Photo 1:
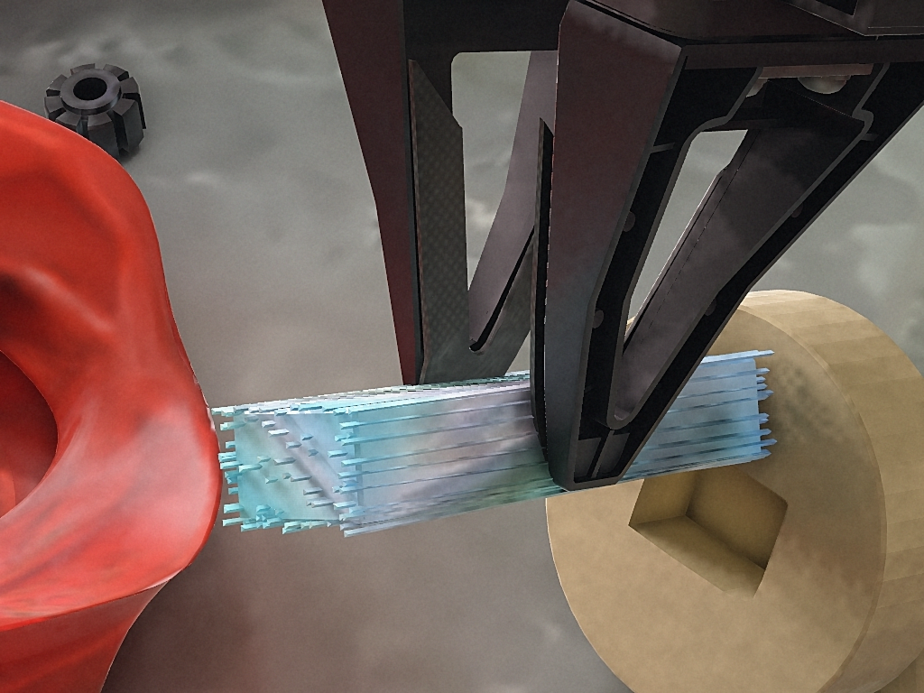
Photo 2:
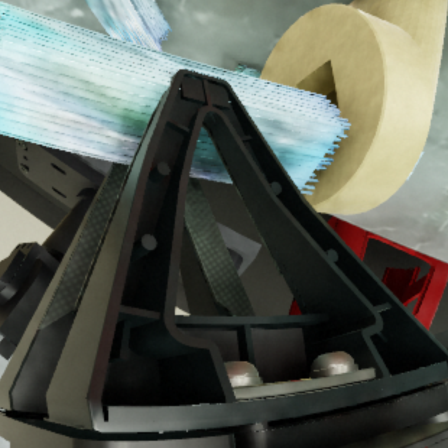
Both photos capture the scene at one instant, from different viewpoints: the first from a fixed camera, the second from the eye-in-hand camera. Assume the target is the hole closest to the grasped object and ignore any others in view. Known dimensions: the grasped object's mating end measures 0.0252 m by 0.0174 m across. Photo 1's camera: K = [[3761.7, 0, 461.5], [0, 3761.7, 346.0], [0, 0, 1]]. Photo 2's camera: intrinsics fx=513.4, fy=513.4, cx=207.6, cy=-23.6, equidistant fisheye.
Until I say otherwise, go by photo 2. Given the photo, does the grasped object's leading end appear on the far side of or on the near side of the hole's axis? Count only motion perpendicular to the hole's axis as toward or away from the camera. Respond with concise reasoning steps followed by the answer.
Photo 2: leading end at [321, 146], hole at [307, 104]
Photo 1: leading end at [714, 406], hole at [707, 514]
Let g be the gap along the axis, d the offset away from photo 2's camera, and s the offset downward in photo 2
s ≈ 11.7 mm
In photo 2 it looks -7.3 mm out along the axis: 0.8 g + 0.6 d - 0.03 s = -7.3
In photo 1 it looks -16.6 mm across the axis (down is positive): 0.94 d - 0.34 s = -16.6
Solving: g = 1.4 mm, d = -13.4 mm
=> near side
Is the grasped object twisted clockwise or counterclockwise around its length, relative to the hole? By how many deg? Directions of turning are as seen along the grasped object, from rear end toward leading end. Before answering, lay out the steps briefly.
Across its leading end, its midline runs from [300, 177] to [342, 112]
Matched to the hole, that would run from [295, 161] to [349, 128]
So it's rolled about 29° counterclockwise
=> counterclockwise, 29°
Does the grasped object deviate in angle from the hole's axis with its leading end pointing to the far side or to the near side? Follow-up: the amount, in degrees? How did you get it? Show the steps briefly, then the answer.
Leading end at [321, 146]
50 mm back along its center line: [168, 114]
If it were straight, that would be at [168, 112]
The difference has a component of 0.2 px to the far side
At about 1.55 px/mm, that's 0.2 / 1.55 = 0.1 mm
Its rear end leans asin(0.1 / 50) = 0° that way
=> 0°
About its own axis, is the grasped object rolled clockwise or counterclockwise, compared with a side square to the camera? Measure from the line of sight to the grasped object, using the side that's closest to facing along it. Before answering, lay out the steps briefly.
Across its leading end, its midline runs from [300, 177] to [342, 112]
Square to the camera, that would run from [312, 186] to [329, 105]
So it's rolled about 31° clockwise
=> clockwise
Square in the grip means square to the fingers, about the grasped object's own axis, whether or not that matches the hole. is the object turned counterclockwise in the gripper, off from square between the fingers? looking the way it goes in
yes
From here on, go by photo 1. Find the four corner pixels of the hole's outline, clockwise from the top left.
[664, 420], [790, 502], [750, 610], [627, 526]
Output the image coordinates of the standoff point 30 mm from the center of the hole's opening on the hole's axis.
[585, 536]
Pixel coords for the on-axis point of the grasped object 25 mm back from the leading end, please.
[614, 420]
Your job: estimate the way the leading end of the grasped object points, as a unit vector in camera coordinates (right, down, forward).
[0.66, -0.08, 0.75]
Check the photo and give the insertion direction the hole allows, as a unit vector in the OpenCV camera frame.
[0.67, -0.08, 0.74]
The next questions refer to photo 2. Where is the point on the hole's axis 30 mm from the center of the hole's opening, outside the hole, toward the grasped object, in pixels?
[228, 83]
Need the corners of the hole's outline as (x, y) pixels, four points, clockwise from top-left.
[279, 97], [330, 58], [340, 112], [285, 147]
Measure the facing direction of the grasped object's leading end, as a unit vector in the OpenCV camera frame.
[0.87, 0.32, 0.38]
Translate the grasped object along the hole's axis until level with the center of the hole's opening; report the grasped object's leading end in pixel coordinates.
[324, 146]
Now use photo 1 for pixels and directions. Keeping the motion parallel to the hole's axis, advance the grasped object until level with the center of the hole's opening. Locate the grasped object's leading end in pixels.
[720, 405]
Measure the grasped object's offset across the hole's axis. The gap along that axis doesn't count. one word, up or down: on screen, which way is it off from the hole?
up
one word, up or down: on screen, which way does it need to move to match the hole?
down
